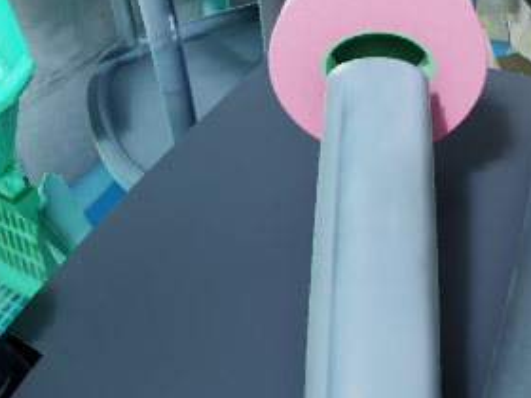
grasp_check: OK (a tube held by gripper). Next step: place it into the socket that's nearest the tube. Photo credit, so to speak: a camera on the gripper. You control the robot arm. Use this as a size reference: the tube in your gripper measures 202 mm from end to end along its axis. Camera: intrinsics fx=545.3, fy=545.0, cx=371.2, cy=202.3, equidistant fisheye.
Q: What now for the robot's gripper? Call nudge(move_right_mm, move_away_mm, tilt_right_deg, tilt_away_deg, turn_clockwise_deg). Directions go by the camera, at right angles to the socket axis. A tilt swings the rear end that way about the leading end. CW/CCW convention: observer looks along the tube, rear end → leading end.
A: nudge(0.1, -1.9, 0, -19, 0)
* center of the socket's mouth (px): (378,68)
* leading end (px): (377,82)
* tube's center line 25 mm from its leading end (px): (376,145)
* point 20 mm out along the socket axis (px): (377,98)
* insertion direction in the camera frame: [0.01, -0.67, 0.74]
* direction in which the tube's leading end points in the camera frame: [0.02, -0.87, 0.49]
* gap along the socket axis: 6.5 mm
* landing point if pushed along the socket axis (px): (377,73)
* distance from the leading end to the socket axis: 1.9 mm
